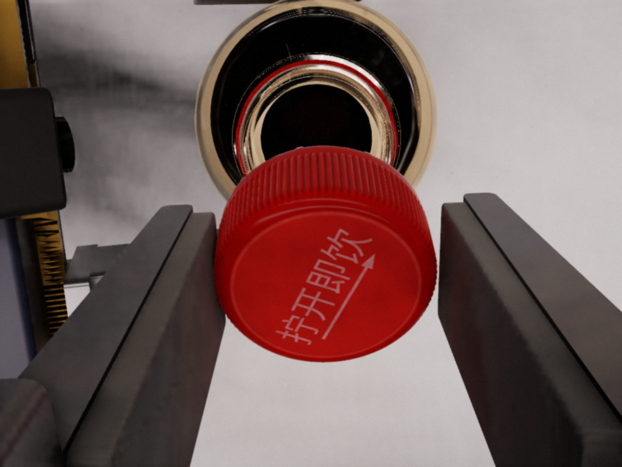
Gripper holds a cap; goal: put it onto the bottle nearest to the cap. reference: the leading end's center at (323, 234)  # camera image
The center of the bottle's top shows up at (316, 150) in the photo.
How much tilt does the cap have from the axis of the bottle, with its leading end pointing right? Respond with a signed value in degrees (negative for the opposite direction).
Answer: -1

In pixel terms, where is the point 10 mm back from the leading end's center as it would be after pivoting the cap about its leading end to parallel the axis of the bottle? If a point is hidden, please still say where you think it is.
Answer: (323, 253)

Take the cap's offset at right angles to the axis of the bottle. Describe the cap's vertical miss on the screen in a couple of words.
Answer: Too far down

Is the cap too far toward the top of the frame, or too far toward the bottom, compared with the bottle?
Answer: Too far toward the bottom

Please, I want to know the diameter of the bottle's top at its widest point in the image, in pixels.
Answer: 150 px

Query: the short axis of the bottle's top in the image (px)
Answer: 148 px

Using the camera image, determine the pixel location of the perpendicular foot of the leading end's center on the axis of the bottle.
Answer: (316, 164)

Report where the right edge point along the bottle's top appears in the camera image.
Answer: (391, 150)

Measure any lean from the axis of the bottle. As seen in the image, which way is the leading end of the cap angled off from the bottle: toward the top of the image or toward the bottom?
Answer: top

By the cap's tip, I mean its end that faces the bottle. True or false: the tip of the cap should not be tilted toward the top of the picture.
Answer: True

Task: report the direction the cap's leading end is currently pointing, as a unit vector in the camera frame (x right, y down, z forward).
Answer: [-0.01, -0.58, 0.81]

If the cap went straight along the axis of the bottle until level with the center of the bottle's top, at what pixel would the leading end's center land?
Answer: (321, 210)
